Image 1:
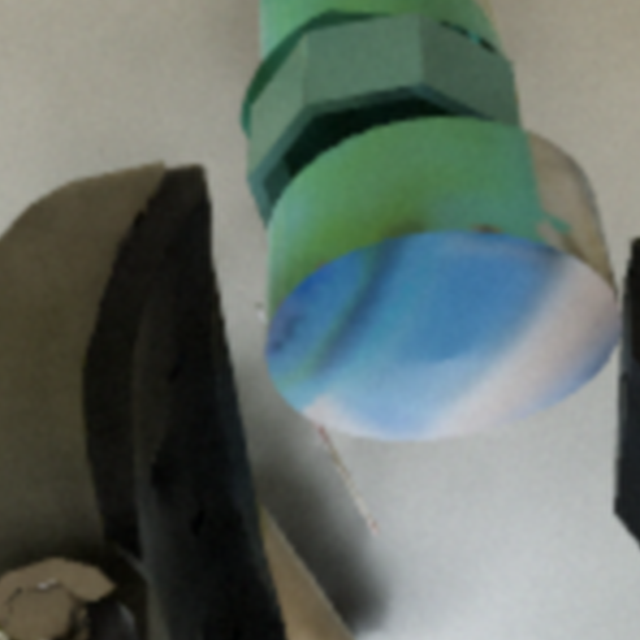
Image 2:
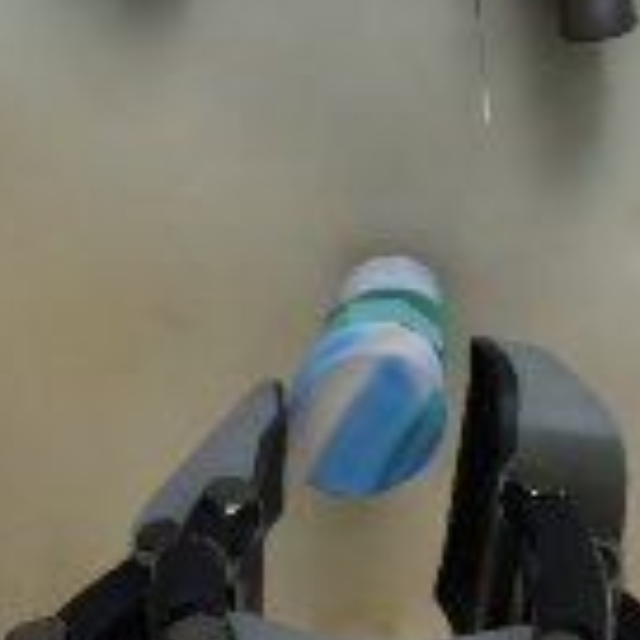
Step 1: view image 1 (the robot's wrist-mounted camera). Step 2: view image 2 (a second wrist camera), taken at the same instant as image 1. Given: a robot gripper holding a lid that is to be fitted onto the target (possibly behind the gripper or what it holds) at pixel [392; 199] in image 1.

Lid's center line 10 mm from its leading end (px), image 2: (367, 416)

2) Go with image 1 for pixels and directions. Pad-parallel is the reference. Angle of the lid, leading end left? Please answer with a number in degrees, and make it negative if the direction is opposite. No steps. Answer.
-1
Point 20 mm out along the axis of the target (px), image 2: (383, 434)

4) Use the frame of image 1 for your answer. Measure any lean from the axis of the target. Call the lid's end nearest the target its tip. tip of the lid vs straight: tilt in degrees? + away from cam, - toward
-3°

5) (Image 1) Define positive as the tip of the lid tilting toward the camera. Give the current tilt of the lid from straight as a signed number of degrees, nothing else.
3
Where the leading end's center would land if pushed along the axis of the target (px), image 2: (365, 378)
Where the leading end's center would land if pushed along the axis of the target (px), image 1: (427, 198)
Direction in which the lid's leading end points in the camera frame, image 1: [0.01, -0.81, 0.59]
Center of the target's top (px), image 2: (381, 379)
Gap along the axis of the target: 5 mm
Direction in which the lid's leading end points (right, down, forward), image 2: [-0.01, -0.33, 0.94]
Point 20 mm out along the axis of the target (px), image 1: (398, 360)
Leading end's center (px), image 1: (429, 238)

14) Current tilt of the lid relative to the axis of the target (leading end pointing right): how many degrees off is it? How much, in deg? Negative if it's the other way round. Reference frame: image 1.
1
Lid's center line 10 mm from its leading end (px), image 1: (432, 322)
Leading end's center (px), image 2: (365, 391)

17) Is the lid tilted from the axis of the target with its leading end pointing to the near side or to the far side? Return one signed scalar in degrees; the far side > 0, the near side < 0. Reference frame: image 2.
3

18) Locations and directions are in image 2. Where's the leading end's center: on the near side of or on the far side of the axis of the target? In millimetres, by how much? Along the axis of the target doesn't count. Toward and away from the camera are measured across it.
1 mm to the near side
